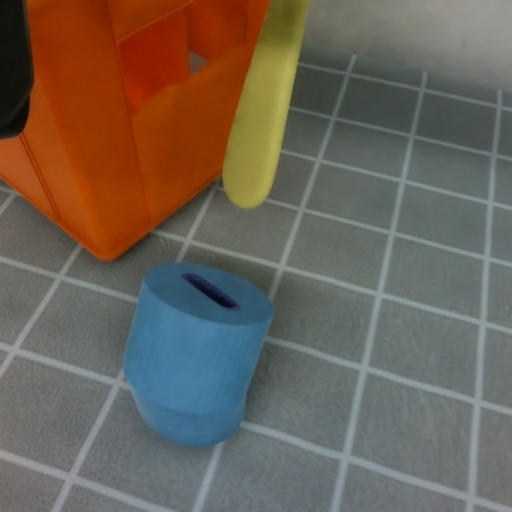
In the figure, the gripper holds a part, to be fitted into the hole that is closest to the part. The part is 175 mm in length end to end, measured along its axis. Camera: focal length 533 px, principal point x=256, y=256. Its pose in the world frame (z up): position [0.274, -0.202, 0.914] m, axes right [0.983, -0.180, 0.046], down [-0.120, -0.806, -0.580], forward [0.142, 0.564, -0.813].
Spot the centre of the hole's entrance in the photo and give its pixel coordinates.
x=210, y=290
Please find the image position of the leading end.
x=239, y=206
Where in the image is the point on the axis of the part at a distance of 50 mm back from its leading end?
x=276, y=55
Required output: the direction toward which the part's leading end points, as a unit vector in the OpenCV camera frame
[-0.23, 0.91, 0.35]
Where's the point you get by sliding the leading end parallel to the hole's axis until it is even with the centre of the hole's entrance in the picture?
x=216, y=284
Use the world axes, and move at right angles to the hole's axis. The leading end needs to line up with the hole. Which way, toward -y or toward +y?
-y
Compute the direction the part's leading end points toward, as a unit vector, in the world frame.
[-0.29, -0.49, -0.82]
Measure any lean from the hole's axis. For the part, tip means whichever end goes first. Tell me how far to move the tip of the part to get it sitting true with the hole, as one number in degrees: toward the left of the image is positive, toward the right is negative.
3°
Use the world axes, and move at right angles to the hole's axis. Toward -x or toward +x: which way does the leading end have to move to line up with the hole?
-x
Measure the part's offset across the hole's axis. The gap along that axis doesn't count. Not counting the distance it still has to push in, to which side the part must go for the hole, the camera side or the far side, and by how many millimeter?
To the camera side, 7 mm.
